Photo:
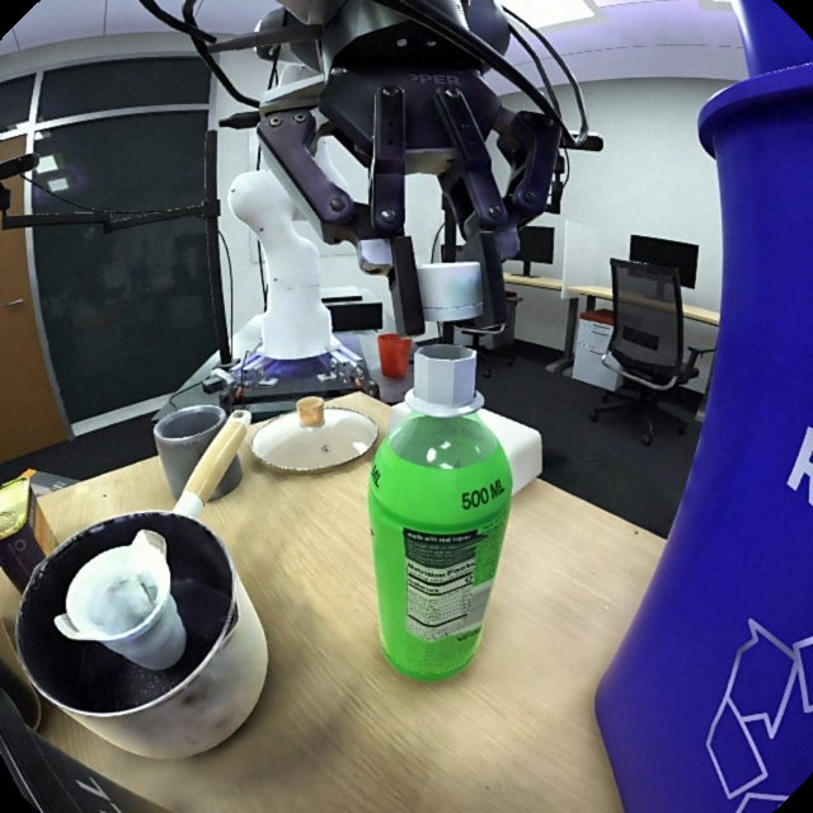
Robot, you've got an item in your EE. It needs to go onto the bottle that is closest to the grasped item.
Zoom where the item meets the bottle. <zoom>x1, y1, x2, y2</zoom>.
<zoom>370, 230, 510, 370</zoom>
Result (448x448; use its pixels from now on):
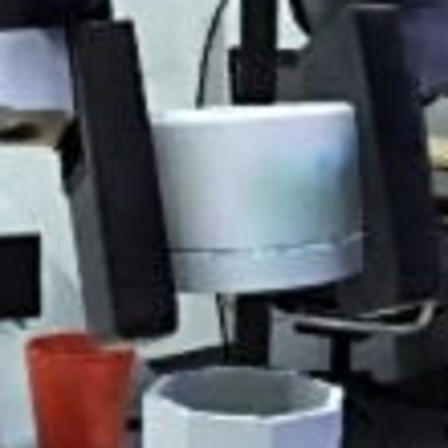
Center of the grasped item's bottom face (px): (246, 273)
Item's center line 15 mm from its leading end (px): (237, 155)
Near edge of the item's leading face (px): (245, 293)
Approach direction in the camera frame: [0.00, 0.91, 0.41]
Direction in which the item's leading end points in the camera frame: [0.09, 0.92, 0.38]
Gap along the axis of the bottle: 12.3 mm
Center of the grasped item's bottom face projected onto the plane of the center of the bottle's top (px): (243, 366)

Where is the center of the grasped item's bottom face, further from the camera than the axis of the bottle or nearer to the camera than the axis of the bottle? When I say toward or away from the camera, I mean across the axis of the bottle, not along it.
Further

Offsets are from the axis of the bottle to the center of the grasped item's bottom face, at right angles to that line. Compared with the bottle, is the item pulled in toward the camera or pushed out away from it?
Pushed out

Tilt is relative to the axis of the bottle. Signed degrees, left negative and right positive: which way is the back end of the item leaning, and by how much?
-5.2°

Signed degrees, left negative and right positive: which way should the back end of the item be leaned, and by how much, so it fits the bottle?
+5.2°
